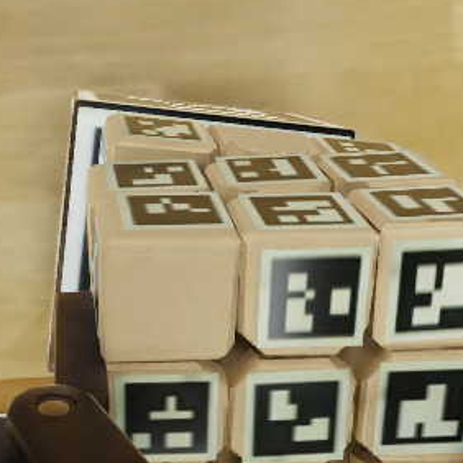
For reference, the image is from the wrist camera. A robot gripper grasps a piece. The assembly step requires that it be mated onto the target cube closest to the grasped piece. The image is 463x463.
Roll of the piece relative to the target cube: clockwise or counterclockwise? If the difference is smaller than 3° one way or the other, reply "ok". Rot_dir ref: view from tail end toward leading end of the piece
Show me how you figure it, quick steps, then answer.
Across its leading end, its midline runs from [88, 253] to [376, 281]
Matched to the target cube, that would run from [88, 253] to [376, 281]
So it's rolled about 0°
So: ok
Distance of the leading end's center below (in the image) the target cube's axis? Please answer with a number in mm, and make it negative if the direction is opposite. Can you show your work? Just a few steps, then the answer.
Leading end at [233, 267], target cube at [197, 255]
Gap along the axis ≈ 8.6 mm
Pushed straight on, it lands at [226, 259]
Its miss has a component of 4.2 px down in the image
Scale that way ≈ 4.83 px/mm
Offset = 4.2 / 4.83 = 0.9 mm
So: 0.9
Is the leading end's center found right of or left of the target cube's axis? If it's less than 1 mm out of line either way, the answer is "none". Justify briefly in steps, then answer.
Leading end at [233, 267], target cube at [197, 255]
Gap along the axis ≈ 8.6 mm
Pushed straight on, it lands at [226, 259]
Its miss has a component of 29.1 px right
Scale that way ≈ 4.89 px/mm
Offset = 29.1 / 4.89 = 6.0 mm
So: Right
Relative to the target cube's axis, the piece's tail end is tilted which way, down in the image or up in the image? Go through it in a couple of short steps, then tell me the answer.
Leading end at [233, 267]
50 mm back along its center line: [280, 395]
If it were straight, that would be at [288, 338]
The difference has a component of 59.0 px down in the image
At about 6.46 px/mm, that's 59.0 / 6.46 = 9.1 mm
Its tail end leans asin(9.1 / 50) = 10° that way, so its leading end points up in the image
So: Down
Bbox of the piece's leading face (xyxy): [74, 109, 410, 404]
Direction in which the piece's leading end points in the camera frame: [-0.02, -0.42, 0.91]
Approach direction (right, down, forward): [-0.04, -0.25, 0.97]
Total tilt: 11°
